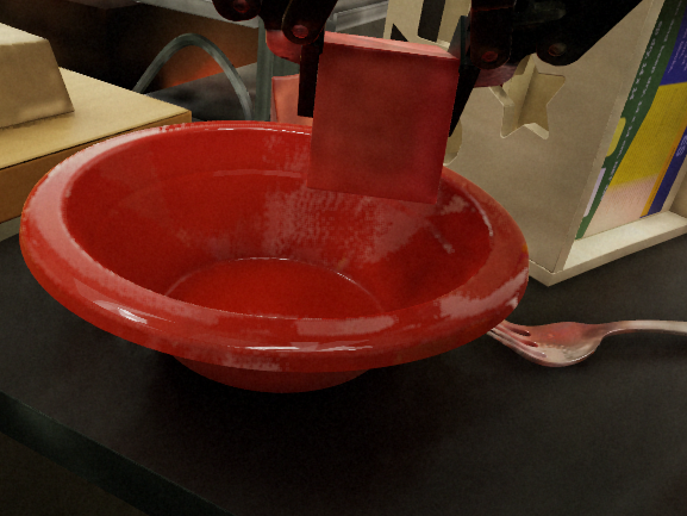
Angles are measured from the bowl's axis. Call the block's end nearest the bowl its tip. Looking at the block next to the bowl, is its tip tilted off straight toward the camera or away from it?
Its tip is tilted off toward the camera.
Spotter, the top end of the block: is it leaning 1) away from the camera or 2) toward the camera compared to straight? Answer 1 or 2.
1
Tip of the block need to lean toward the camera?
No
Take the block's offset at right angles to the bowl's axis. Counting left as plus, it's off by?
-29 mm
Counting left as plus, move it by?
29 mm
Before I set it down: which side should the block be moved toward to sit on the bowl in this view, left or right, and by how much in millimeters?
Left, 29 millimeters
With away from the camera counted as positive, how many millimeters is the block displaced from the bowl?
17 mm
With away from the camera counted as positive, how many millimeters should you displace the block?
-17 mm
